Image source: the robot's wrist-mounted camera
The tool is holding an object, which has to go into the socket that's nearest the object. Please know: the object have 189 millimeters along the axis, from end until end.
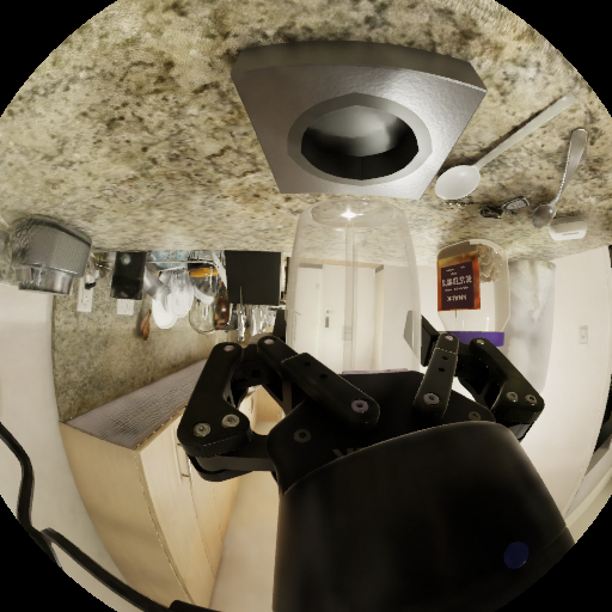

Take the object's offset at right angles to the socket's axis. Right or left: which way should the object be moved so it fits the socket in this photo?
right
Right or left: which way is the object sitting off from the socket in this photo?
left
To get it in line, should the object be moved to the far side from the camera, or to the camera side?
To the camera side, 12.7 mm.
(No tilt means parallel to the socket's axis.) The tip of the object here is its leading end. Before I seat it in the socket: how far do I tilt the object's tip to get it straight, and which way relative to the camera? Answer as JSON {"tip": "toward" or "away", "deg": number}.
{"tip": "away", "deg": 10}
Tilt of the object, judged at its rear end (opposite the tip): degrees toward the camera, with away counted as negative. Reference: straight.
-10°
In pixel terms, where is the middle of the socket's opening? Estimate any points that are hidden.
(359, 149)
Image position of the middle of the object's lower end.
(352, 212)
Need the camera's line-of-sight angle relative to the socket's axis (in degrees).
50 degrees
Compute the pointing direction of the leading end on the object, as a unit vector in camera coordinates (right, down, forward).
[0.00, -1.00, -0.09]
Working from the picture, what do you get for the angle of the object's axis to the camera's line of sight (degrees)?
74 degrees
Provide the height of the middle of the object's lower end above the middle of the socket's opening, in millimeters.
41.8 mm
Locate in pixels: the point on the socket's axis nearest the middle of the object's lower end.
(362, 203)
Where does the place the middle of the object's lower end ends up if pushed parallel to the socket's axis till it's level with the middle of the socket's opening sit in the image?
(351, 160)
